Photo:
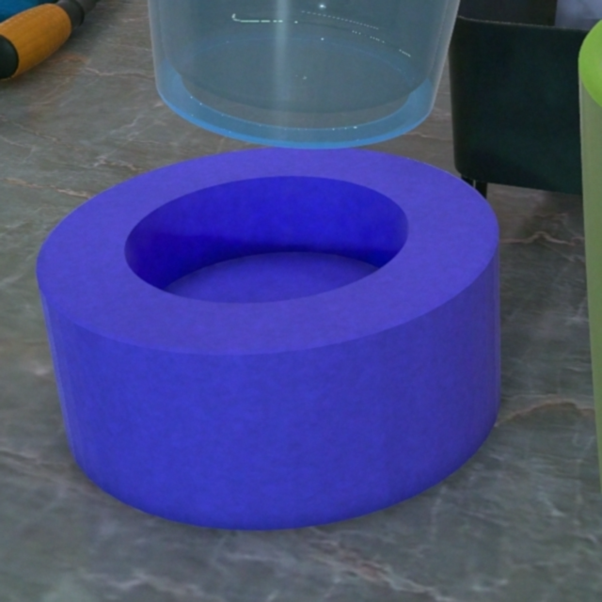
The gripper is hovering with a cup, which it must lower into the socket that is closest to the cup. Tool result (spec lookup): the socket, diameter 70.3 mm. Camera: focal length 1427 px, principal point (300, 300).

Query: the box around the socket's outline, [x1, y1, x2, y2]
[125, 176, 409, 302]
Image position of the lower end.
(294, 91)
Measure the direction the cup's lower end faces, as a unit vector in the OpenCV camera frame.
[-0.07, 0.85, 0.52]
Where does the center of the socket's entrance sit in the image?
(266, 234)
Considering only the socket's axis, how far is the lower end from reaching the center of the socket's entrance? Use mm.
38.3 mm
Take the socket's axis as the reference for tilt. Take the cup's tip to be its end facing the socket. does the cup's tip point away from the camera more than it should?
yes
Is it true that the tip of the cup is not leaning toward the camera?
Yes
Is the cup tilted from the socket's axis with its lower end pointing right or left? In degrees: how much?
Left, 9 deg
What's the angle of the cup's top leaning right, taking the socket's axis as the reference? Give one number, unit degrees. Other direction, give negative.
9
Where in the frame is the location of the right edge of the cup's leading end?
(432, 98)
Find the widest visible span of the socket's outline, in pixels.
286 px
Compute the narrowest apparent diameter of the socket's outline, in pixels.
124 px
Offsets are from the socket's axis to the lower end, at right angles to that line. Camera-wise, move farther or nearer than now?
Farther
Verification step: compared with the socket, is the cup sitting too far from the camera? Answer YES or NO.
NO
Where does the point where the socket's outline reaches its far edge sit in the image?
(262, 177)
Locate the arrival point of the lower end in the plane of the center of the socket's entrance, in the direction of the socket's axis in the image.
(307, 240)
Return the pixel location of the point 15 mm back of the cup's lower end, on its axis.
(299, 29)
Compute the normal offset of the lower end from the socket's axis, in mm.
11.4 mm
